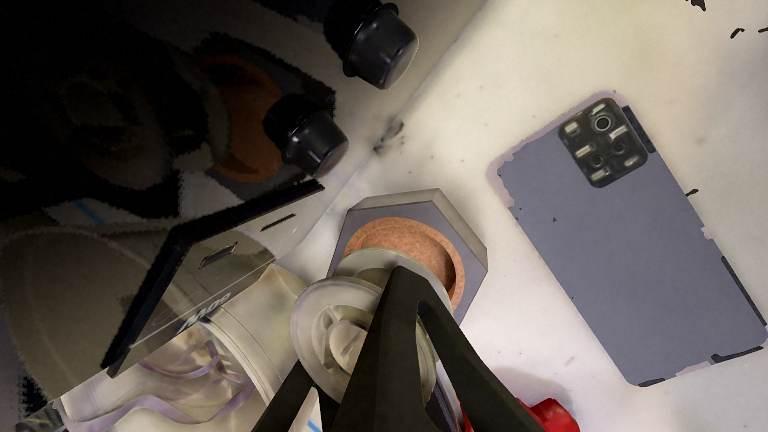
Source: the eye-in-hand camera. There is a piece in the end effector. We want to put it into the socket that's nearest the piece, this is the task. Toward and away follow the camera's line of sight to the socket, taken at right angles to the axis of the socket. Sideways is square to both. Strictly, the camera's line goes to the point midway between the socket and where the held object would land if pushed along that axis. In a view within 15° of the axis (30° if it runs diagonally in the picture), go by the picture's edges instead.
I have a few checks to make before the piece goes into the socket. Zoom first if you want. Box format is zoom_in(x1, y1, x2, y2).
zoom_in(260, 140, 540, 420)
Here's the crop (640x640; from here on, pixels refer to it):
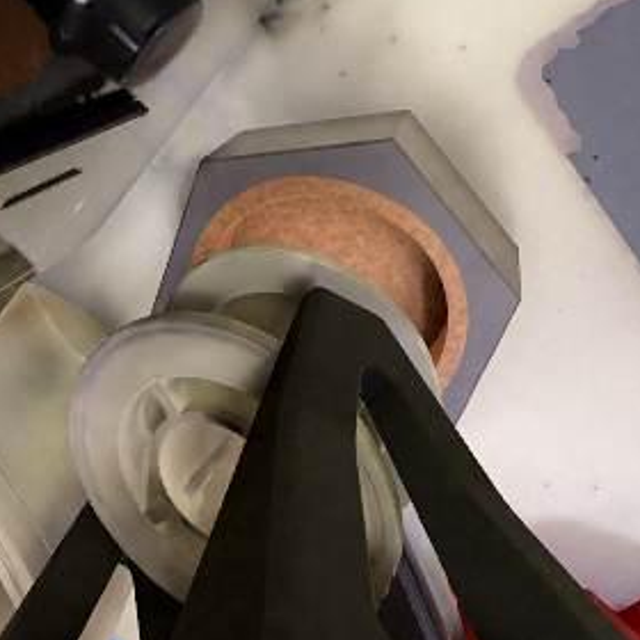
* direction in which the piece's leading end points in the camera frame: [0.42, -0.25, 0.87]
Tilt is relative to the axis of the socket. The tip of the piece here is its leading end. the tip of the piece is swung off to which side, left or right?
right
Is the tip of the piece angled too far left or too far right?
Too far right
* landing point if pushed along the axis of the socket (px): (332, 300)
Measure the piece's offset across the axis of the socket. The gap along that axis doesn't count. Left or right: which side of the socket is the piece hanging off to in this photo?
right
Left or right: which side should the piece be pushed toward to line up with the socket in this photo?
left
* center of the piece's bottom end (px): (292, 385)
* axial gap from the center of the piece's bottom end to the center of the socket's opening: 38.6 mm
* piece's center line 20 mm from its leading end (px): (243, 443)
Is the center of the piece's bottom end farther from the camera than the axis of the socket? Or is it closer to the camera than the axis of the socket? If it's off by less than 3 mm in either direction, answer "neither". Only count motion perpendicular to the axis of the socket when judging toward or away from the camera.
closer
